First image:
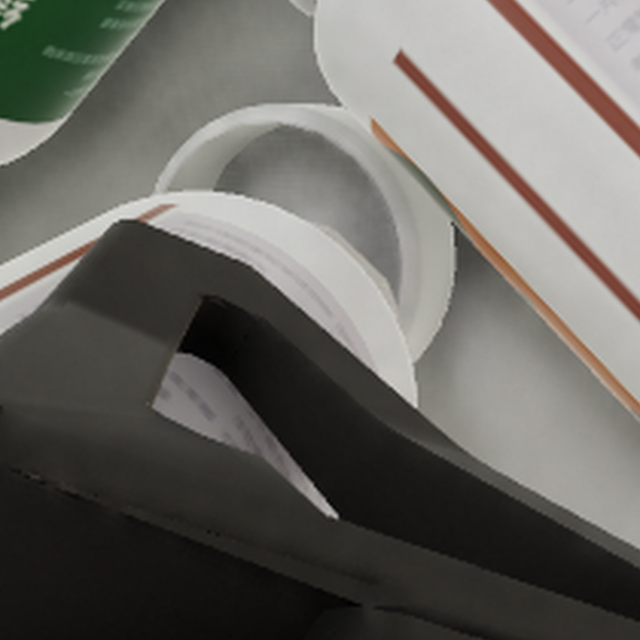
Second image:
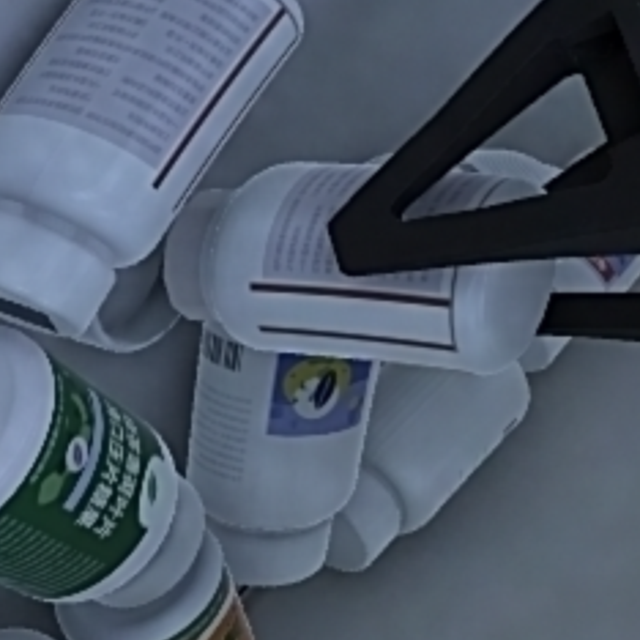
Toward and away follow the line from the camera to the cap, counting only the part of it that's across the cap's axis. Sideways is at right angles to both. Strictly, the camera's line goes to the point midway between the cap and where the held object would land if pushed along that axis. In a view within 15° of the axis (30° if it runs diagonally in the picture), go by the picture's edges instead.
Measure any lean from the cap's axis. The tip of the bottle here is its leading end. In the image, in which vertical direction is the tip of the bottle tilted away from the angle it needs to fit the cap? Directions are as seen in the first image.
Up
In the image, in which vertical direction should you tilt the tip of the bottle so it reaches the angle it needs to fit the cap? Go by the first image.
Down
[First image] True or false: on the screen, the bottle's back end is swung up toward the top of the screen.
False
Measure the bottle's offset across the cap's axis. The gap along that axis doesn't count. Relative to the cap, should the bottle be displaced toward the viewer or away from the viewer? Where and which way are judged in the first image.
Away from the viewer
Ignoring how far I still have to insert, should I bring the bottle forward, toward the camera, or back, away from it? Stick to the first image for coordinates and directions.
I should bring it back.
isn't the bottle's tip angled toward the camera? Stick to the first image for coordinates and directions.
no
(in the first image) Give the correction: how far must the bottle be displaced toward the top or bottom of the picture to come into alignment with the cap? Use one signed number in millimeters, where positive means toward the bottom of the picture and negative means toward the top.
-10.1 mm
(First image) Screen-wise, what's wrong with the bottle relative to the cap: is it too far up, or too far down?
It's too far down on the screen.
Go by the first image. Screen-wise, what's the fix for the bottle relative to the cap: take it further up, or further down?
Take it further up on the screen.
